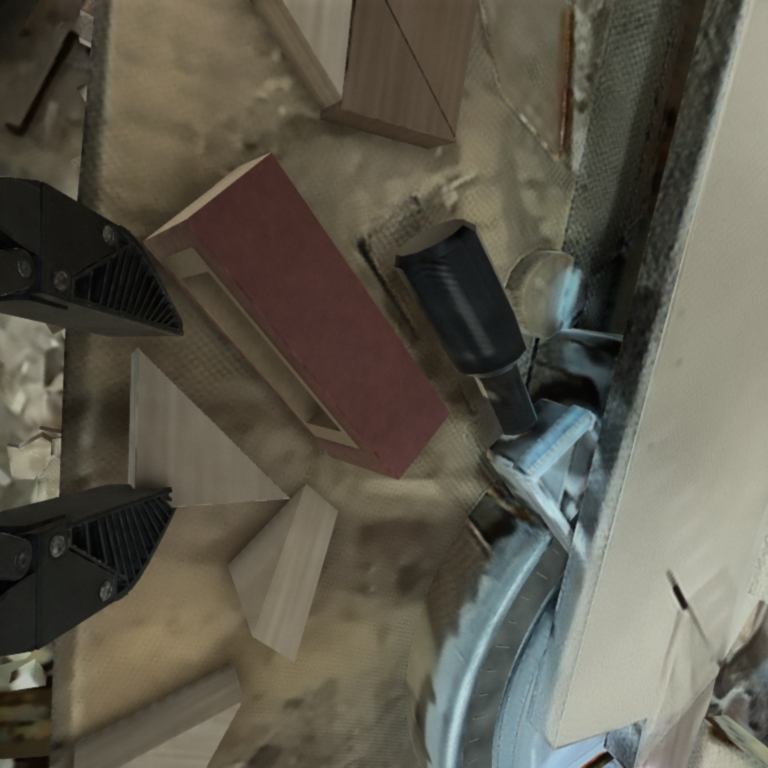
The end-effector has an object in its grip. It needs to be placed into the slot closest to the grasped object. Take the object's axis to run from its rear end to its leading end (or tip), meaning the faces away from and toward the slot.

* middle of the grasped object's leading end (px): (211, 426)
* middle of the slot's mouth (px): (263, 357)
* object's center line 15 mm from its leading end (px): (178, 458)
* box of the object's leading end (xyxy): [131, 346, 291, 498]
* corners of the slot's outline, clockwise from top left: (180, 278), (208, 271), (342, 432), (306, 422)

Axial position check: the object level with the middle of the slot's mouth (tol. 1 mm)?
no
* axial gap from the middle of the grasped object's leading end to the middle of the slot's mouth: 29.8 mm
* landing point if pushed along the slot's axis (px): (270, 367)

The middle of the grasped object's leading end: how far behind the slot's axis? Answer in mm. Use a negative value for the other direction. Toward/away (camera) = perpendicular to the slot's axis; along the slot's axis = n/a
3.7

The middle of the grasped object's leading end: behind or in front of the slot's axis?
behind

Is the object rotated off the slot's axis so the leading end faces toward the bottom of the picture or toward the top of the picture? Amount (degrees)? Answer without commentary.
1 deg down

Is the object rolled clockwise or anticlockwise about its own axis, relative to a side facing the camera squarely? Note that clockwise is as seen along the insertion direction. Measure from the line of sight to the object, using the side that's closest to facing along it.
clockwise

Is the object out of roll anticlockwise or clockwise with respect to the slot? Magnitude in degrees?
10 deg anticlockwise
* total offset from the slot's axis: 5.5 mm
